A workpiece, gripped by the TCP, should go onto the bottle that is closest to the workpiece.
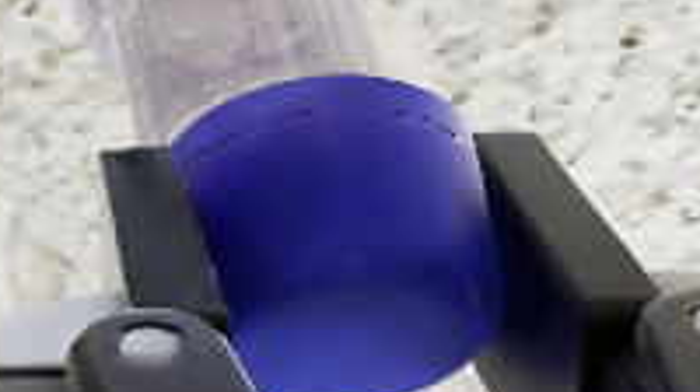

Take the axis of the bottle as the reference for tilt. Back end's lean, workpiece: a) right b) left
b

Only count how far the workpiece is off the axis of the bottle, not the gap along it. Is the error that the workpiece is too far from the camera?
Yes

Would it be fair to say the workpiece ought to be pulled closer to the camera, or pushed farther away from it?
pulled

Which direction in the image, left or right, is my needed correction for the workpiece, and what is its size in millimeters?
Left, 3.2 mm
